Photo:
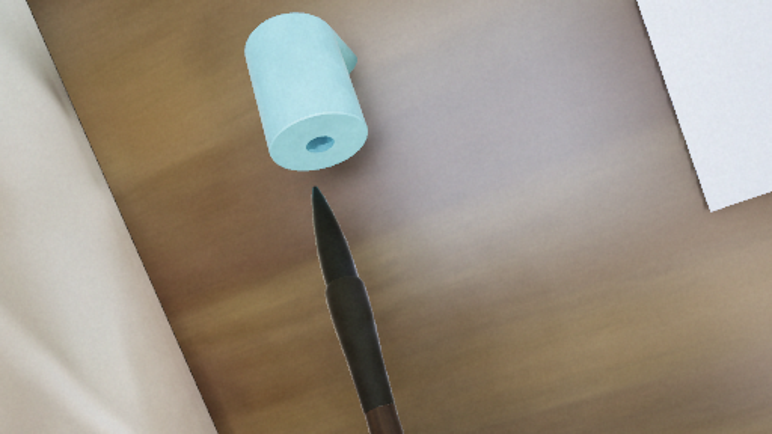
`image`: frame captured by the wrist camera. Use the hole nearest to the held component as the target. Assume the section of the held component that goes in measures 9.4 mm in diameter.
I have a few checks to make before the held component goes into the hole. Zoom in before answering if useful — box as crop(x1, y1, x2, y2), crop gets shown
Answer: crop(180, 30, 400, 250)
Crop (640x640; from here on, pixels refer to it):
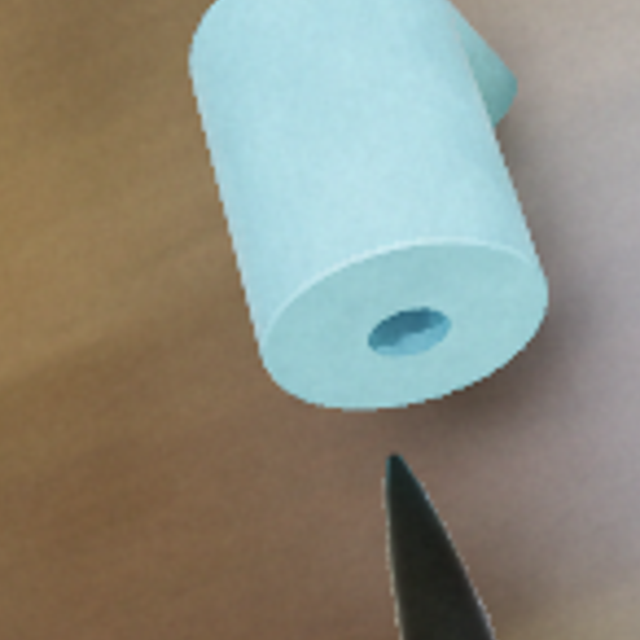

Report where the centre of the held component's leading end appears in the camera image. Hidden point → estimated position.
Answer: (393,455)

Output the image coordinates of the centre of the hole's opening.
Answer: (409,333)

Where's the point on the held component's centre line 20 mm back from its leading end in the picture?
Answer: (434,595)

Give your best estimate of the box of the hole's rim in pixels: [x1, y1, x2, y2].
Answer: [368, 308, 450, 356]

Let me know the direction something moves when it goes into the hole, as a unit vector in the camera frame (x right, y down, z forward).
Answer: [-0.30, -0.89, 0.34]

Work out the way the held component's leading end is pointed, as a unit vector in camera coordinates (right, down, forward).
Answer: [-0.31, -0.78, 0.54]

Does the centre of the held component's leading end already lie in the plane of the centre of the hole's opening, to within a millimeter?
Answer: no

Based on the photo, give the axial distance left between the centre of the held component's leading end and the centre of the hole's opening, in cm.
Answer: 1.8 cm

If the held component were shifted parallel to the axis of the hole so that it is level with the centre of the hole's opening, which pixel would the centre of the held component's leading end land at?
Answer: (357,328)

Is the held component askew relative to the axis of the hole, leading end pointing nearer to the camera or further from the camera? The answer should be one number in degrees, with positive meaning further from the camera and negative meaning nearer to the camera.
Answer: 13

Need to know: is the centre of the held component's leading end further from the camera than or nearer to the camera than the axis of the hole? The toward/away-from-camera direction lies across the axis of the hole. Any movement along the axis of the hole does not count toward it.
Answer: nearer

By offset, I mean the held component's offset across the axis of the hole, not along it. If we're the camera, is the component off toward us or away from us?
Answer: toward us
